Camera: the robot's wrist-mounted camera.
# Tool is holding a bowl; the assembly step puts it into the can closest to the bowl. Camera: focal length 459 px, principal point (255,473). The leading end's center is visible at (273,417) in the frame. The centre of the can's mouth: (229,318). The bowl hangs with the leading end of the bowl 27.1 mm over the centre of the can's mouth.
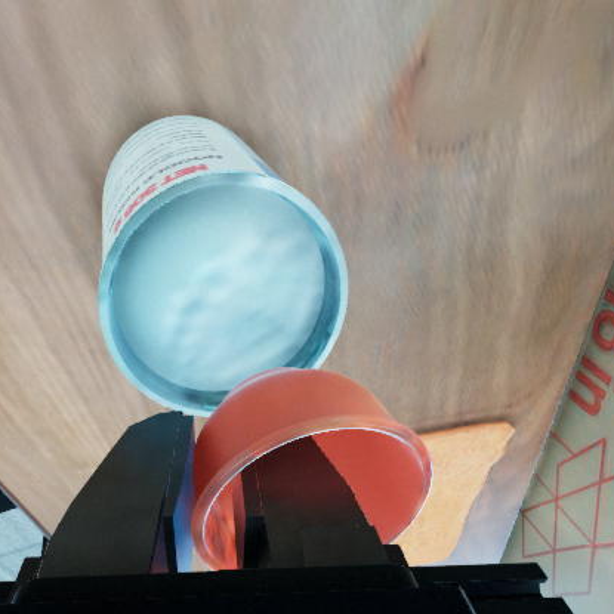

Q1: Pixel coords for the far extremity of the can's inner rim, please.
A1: (264,402)

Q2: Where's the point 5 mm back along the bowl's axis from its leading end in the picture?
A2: (278,430)

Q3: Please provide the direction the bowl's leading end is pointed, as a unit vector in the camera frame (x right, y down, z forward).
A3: [-0.23, -0.69, 0.69]

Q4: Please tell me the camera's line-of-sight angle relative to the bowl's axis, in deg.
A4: 41 degrees

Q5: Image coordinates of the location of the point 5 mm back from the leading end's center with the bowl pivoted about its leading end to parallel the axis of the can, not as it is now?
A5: (278,430)

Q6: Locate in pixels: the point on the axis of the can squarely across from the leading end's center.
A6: (253,376)

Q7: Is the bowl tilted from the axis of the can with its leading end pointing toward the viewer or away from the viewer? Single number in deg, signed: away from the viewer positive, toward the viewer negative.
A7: 0

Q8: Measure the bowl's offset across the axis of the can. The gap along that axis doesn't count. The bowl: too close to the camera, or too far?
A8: Too far

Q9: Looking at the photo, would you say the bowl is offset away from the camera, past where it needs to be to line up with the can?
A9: Yes
